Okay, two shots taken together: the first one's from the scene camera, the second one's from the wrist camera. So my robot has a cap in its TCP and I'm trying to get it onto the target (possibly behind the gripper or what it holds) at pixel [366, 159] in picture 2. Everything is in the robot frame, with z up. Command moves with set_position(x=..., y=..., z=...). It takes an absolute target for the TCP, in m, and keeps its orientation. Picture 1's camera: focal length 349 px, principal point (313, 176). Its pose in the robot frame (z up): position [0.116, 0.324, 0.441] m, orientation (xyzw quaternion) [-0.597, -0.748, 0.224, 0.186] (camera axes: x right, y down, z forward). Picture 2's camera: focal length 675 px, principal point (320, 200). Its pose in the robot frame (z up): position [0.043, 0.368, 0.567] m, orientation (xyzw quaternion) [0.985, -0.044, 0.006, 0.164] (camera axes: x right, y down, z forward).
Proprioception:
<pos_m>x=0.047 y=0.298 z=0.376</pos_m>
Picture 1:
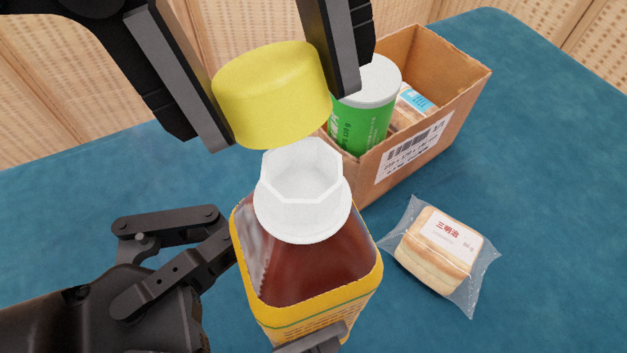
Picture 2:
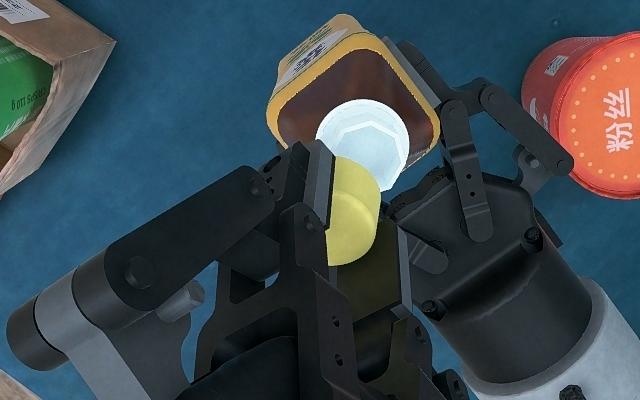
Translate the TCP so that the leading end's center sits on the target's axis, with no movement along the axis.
set_position(x=0.059, y=0.307, z=0.376)
